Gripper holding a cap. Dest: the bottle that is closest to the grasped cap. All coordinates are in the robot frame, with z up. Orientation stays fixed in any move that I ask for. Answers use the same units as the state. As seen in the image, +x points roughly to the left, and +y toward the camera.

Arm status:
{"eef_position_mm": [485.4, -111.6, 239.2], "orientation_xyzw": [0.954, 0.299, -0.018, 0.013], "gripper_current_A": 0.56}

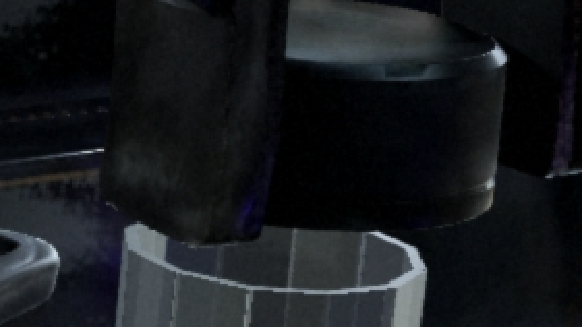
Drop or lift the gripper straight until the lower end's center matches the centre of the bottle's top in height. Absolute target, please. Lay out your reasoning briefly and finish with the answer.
Now at [485.4, -111.6, 239.2]
Move by [0.0, 0.0, -5.9]
x: 485.4 + 0.0 = 485.4
y: -111.6 + 0.0 = -111.6
z: 239.2 - 5.9 = 233.3
Final answer: [485.4, -111.6, 233.3]
